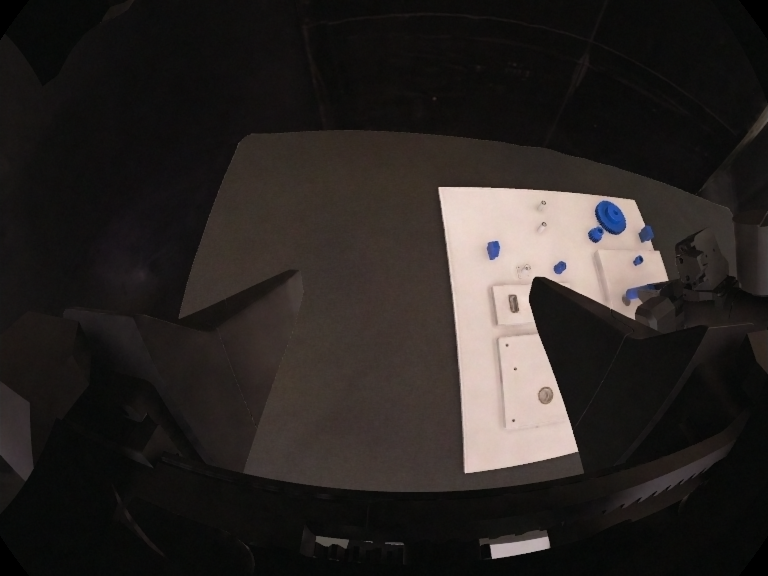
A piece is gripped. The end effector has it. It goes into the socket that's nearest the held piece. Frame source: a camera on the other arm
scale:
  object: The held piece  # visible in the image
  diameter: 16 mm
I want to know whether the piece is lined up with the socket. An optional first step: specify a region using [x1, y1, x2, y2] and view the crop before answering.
[590, 260, 690, 360]
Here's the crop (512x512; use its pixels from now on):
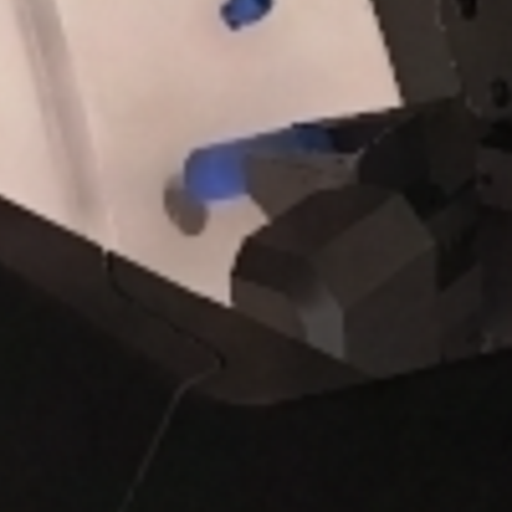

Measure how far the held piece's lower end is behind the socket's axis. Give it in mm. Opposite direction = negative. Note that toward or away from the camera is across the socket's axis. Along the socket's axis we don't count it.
-0.5

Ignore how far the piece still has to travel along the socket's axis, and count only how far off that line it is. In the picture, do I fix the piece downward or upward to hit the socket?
Fix it downward in the picture.

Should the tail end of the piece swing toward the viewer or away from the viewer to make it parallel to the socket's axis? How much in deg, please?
Unclear from this view: probably between 12° toward and 20° away. I'd look again from closer, or from another side.

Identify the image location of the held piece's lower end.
(202, 175)

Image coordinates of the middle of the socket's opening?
(186, 205)

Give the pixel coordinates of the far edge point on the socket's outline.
(203, 196)

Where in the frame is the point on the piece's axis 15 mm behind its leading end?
(235, 169)

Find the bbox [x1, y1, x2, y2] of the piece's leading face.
[182, 147, 221, 204]

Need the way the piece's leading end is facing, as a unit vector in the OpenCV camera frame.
[0.05, 0.13, 0.99]

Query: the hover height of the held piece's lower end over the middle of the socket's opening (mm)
11.6 mm

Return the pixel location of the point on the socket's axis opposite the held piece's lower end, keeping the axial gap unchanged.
(210, 192)

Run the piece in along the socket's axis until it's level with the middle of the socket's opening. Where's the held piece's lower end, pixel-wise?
(178, 189)

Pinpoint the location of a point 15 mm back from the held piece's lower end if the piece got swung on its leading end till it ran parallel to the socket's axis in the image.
(234, 156)
